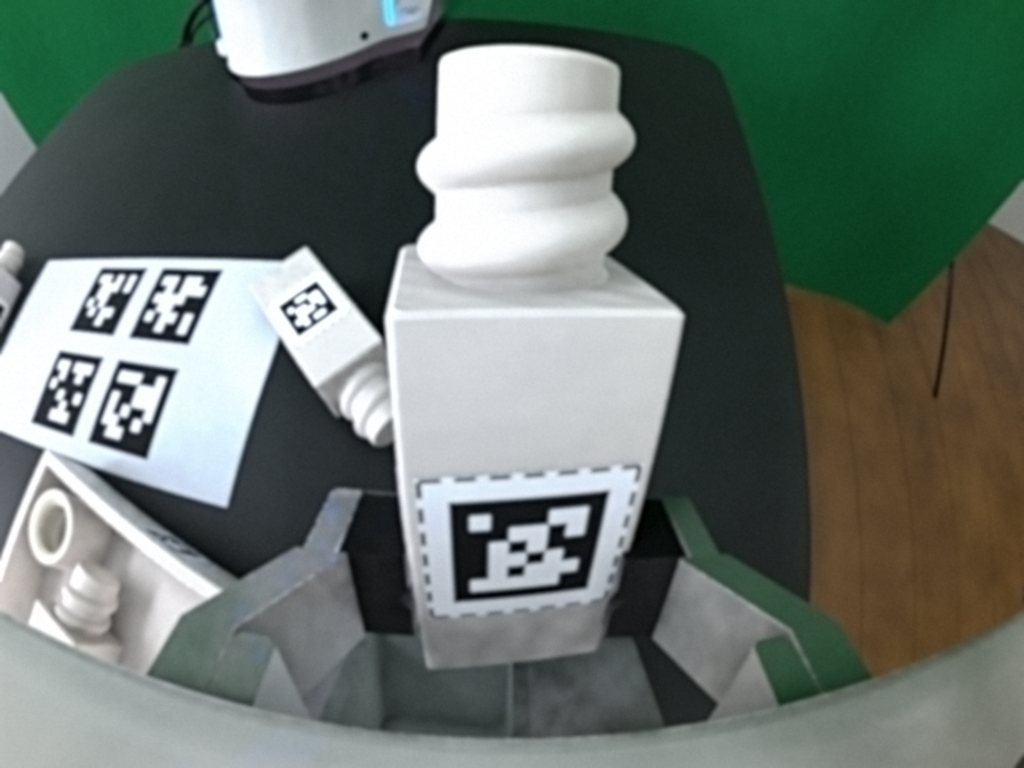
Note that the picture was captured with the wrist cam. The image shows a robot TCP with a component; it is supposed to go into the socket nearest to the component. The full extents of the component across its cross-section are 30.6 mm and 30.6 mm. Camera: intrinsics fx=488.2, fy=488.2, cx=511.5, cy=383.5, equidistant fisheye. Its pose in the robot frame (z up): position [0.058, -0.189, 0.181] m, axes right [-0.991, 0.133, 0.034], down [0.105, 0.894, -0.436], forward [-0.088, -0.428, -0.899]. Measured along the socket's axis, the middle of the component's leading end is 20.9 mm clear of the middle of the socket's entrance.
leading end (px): [501, 598]
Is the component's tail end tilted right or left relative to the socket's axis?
left
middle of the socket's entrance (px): [433, 679]
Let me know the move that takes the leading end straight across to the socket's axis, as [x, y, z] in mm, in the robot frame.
[13.4, -0.9, 2.2]
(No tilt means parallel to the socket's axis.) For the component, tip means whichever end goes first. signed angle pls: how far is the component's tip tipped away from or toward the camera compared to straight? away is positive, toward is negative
+20.4°
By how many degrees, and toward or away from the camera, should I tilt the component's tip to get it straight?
20.4 degrees, toward the camera.
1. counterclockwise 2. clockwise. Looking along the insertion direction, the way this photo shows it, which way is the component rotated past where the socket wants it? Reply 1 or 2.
1
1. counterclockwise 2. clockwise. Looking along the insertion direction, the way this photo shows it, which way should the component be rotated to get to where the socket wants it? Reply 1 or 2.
2
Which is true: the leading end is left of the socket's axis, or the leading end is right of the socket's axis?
right
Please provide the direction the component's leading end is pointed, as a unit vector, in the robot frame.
[0.10, 0.58, -0.81]
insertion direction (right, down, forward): [-0.06, 0.99, 0.13]
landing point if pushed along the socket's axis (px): [497, 676]
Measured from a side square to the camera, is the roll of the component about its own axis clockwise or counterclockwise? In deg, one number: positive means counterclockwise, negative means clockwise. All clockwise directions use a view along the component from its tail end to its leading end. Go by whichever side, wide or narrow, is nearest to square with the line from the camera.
+10.8
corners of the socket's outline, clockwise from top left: [374, 627], [511, 639], [512, 742], [335, 722]
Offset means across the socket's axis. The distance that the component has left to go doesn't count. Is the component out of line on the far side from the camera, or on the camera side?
On the far side from the camera, 1.7 mm.
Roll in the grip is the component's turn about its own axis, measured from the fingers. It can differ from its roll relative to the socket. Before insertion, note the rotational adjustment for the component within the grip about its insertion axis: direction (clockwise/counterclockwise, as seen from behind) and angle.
Clockwise, 8.4°
